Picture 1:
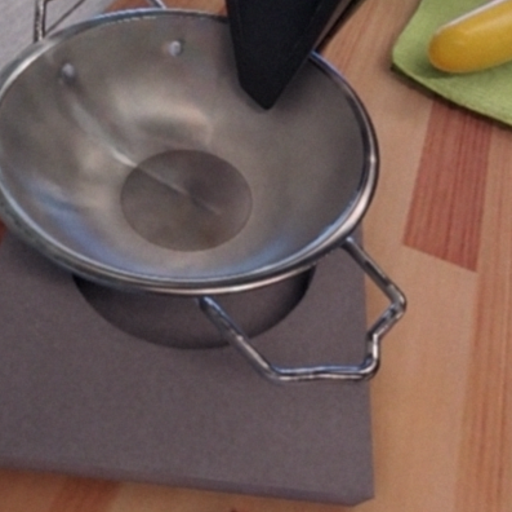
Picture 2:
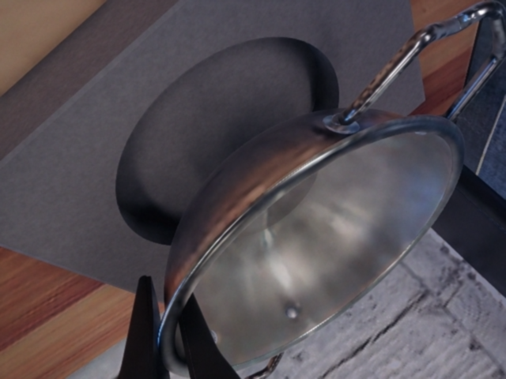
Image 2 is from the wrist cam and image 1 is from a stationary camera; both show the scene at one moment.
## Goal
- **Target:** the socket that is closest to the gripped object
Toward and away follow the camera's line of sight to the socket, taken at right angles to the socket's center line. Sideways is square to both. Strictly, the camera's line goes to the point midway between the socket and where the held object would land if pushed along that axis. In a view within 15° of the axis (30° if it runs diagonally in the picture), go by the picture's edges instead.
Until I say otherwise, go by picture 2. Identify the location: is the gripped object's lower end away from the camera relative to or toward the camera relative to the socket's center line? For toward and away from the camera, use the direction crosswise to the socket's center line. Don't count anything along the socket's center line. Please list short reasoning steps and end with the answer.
Picture 2: leading end at (267, 191), socket at (238, 155)
Picture 1: leading end at (186, 198), socket at (197, 229)
Let g be the gap along the axis, d the offset away from picture 2's camera, and s the offset to the right in picture 2
s ≈ -0.5 mm
In picture 2 it looks 14.1 mm out along the axis: 0.8 g + 0.6 d = 14.1
In picture 1 it looks -3.8 mm across the axis (right is positive): -0.99 d - 0.1 s = -3.8
Solving: g = 14.7 mm, d = 3.9 mm
Answer: Away
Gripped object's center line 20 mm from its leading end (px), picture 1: (188, 150)
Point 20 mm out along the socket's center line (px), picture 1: (200, 190)
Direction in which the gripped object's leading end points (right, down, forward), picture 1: [-0.15, 0.58, 0.80]
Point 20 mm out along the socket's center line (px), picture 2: (274, 197)
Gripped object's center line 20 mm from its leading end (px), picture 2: (306, 238)
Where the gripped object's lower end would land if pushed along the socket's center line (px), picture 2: (241, 161)
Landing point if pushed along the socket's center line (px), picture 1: (185, 226)
